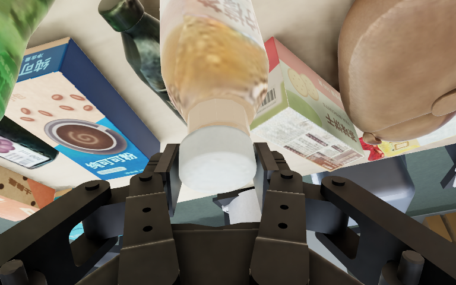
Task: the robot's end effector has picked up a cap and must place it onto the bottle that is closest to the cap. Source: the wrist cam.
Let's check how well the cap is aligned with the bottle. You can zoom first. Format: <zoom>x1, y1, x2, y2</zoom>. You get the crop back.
<zoom>150, 110, 280, 240</zoom>
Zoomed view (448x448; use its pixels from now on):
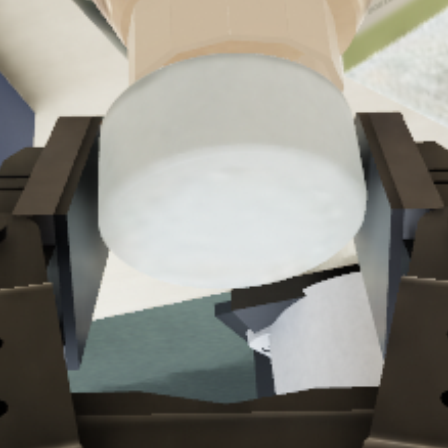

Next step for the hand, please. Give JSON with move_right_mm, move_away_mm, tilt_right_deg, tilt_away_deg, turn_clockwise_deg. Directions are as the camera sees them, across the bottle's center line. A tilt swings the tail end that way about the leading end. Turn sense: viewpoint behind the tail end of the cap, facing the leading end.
{"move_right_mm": 2.0, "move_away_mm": -2.1, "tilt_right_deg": -1, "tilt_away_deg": 5, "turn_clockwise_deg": 0}

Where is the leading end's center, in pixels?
x=226, y=133

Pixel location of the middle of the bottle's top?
x=237, y=99

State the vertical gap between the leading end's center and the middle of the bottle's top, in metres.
0.005 m

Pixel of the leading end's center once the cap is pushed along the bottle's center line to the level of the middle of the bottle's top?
x=225, y=107

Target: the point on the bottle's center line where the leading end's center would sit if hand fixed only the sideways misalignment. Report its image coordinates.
x=239, y=125
